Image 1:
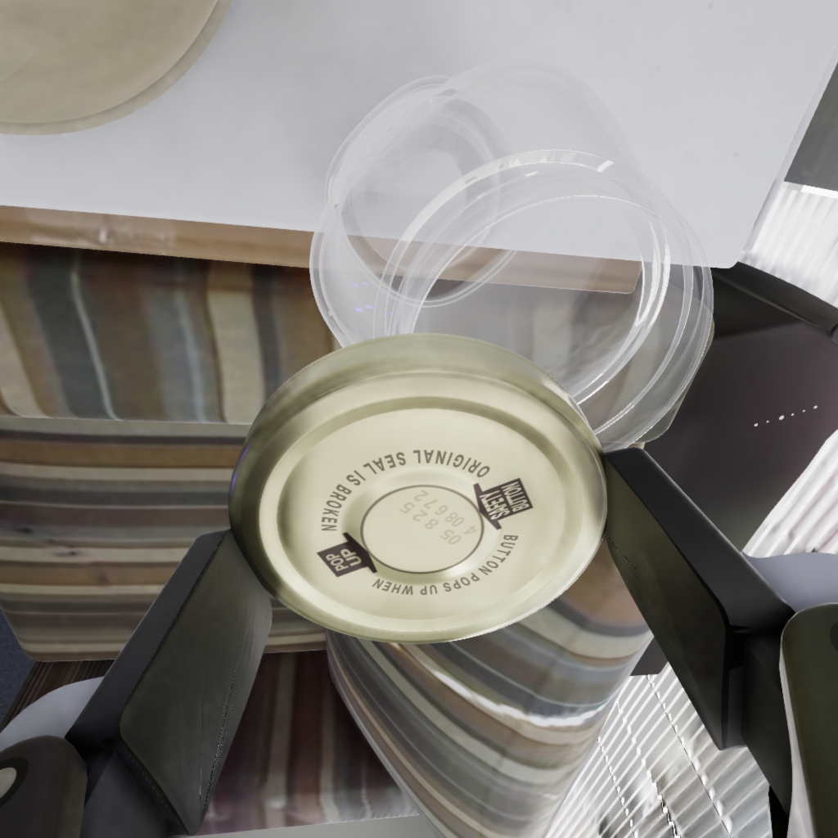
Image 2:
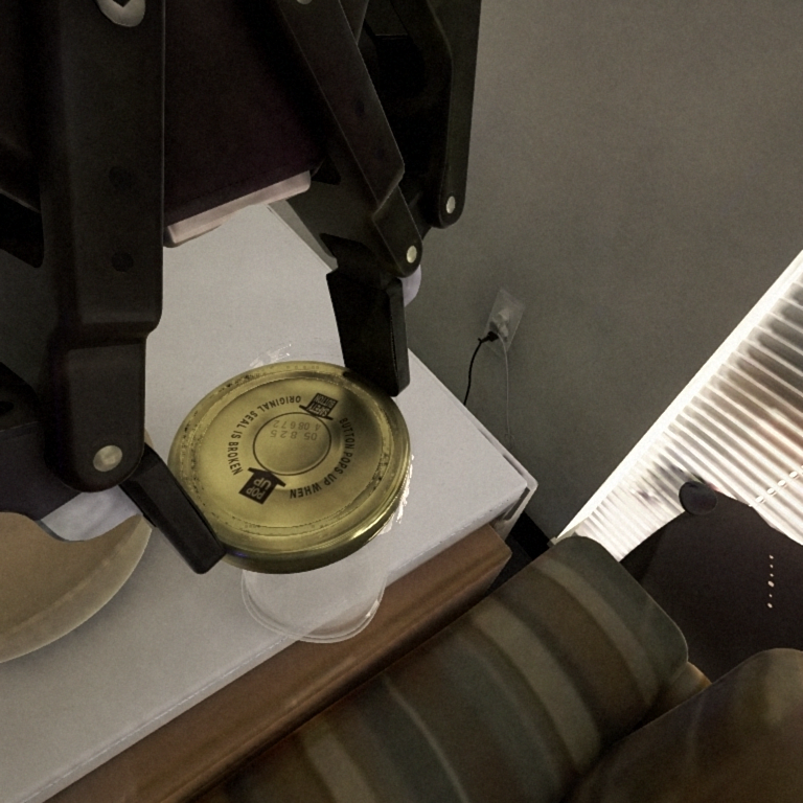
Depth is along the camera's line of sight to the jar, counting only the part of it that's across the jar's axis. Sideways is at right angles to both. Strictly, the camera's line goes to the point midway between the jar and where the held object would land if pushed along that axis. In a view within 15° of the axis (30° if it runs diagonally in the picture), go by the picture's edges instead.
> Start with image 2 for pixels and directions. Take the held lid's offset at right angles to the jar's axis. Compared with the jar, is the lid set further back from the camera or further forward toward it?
Further forward

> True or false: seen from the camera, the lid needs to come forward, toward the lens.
False

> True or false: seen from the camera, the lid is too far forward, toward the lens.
True

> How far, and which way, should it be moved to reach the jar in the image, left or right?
7.8 mm right

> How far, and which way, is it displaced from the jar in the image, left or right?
7.8 mm left

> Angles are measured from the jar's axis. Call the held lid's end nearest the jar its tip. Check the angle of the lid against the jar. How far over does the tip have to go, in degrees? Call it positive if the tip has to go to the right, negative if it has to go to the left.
-5°

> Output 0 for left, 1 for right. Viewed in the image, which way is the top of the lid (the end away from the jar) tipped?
0

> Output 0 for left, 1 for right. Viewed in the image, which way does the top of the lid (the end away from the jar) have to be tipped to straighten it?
1

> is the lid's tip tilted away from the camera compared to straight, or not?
yes

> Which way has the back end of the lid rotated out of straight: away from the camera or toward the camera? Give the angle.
Toward the camera, 2°
